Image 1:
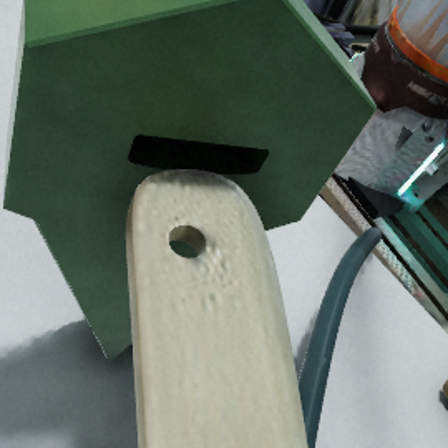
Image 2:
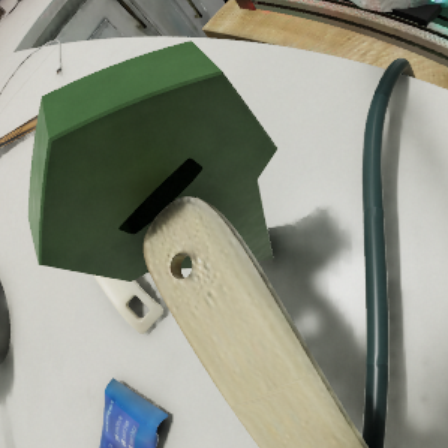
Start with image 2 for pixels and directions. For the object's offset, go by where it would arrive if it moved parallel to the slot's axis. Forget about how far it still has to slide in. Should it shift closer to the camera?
Yes
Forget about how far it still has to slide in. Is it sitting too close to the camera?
No
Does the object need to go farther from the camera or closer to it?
Closer to the camera, by 4.1 mm.
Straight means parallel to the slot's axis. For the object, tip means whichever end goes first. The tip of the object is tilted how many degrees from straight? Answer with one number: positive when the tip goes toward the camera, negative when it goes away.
+6°
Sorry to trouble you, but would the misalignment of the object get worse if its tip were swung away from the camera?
No
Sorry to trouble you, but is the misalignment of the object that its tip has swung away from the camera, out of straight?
No
